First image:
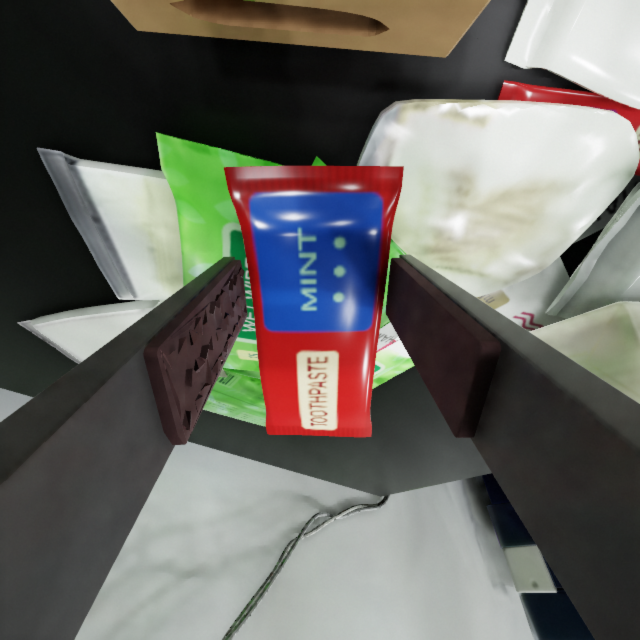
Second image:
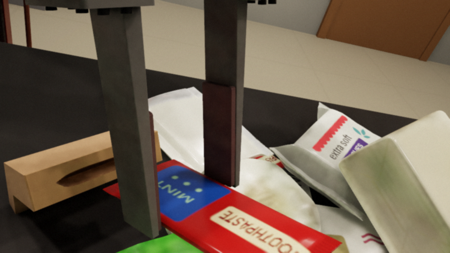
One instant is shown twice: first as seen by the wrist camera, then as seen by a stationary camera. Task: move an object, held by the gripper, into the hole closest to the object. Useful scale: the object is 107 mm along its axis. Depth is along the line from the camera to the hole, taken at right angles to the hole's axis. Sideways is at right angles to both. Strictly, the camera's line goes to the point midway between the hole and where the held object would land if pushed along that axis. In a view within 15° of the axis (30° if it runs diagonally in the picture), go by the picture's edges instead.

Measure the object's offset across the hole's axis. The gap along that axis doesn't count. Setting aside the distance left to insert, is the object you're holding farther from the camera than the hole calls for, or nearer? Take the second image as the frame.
Farther
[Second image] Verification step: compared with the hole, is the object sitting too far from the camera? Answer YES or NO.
YES
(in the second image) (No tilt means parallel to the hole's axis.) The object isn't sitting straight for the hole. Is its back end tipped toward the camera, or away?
Away
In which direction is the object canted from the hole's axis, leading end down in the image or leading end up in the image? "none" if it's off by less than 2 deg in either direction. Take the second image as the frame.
up
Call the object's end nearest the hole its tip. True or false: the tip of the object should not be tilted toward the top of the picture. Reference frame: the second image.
True
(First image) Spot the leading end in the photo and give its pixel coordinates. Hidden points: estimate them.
(314, 164)
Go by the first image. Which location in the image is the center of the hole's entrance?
(283, 17)
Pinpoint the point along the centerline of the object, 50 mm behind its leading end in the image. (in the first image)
(318, 328)
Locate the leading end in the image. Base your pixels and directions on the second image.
(140, 172)
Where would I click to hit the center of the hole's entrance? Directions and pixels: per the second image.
(99, 168)
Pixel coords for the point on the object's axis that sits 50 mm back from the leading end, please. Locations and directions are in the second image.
(208, 209)
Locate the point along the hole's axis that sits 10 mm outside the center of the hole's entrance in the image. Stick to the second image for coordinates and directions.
(108, 172)
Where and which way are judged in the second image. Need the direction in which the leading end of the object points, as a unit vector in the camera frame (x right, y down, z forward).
[-0.77, -0.27, 0.58]
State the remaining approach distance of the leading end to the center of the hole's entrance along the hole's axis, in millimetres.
31 mm
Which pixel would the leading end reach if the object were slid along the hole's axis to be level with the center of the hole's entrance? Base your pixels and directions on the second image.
(113, 162)
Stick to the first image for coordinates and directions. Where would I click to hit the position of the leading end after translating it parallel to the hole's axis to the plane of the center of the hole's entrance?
(321, 19)
